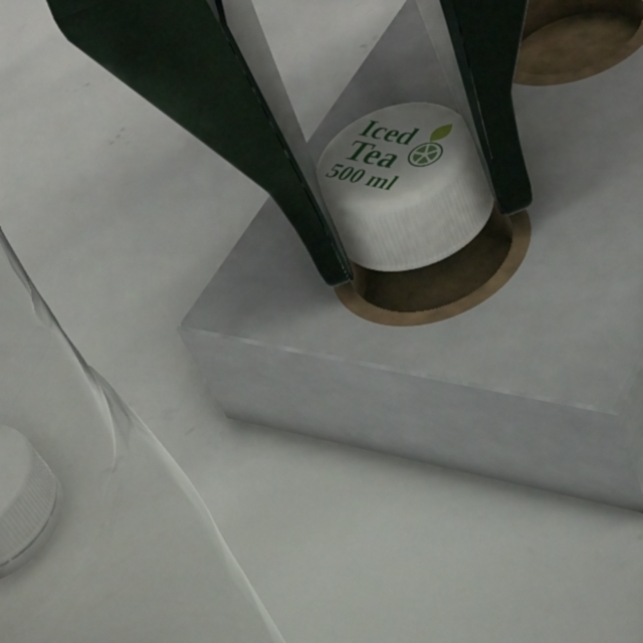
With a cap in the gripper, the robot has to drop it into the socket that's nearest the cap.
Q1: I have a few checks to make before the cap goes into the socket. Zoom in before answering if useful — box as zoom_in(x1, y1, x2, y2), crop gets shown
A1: zoom_in(260, 50, 570, 360)
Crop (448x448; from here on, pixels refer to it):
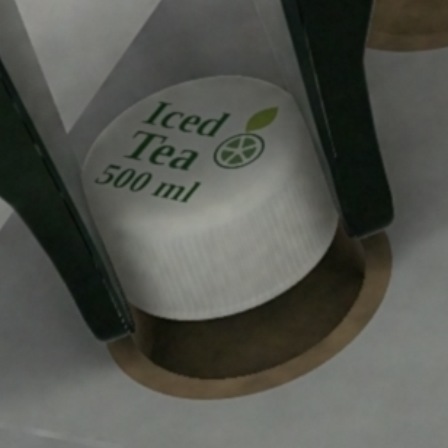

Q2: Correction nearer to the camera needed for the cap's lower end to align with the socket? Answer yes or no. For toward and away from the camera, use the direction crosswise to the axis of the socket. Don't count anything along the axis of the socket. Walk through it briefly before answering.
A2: Leading end at (223, 236), socket at (245, 288)
Gap along the axis ≈ 2.6 mm
Pushed straight in, it lands at (229, 251)
Its miss has a component of 40.1 px further from the camera
Scale that way ≈ 5.06 px/mm
Offset = 40.1 / 5.06 = 7.9 mm
Final answer: yes
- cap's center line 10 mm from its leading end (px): (201, 179)
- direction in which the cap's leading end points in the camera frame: [0.32, 0.68, 0.66]
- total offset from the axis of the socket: 7.9 mm
